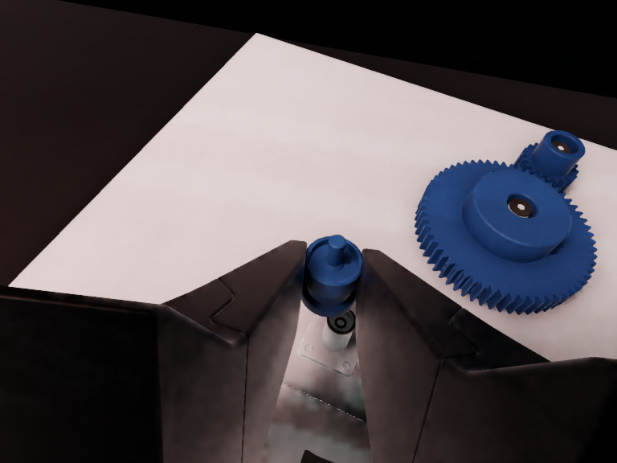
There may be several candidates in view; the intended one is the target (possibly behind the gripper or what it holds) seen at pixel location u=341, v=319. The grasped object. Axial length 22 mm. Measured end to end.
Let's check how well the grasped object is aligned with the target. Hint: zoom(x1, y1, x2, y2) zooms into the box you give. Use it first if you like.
zoom(270, 230, 400, 360)
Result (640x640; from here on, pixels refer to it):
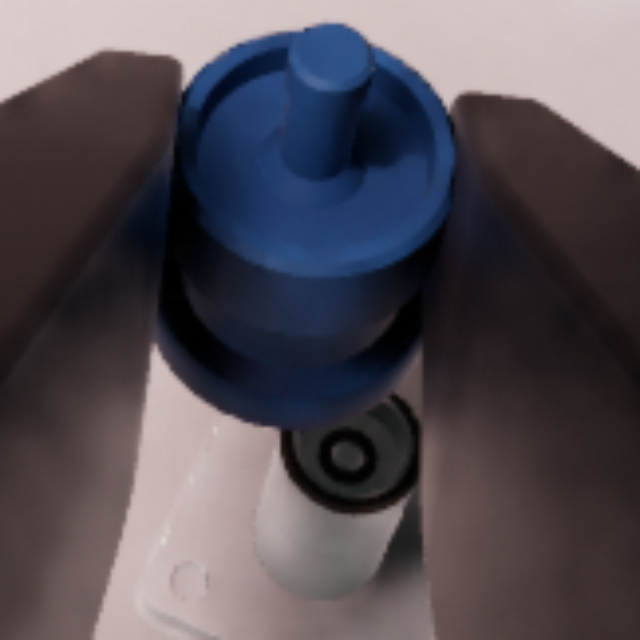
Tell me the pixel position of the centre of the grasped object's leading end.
(286, 303)
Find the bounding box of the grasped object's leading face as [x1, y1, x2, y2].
[144, 181, 427, 434]
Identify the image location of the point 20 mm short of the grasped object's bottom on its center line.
(328, 78)
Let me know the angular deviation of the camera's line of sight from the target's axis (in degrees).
24°
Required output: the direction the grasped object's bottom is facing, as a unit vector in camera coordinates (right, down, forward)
[-0.05, 0.60, 0.80]
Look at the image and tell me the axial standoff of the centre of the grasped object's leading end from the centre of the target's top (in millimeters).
15 mm
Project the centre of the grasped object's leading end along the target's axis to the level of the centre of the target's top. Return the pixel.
(255, 422)
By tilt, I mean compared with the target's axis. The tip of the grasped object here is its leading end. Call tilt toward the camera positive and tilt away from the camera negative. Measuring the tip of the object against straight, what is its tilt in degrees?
+2°
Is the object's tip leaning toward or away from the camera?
It's leaning toward the camera.
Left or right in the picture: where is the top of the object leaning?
Left
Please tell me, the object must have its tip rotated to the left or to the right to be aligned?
To the left.
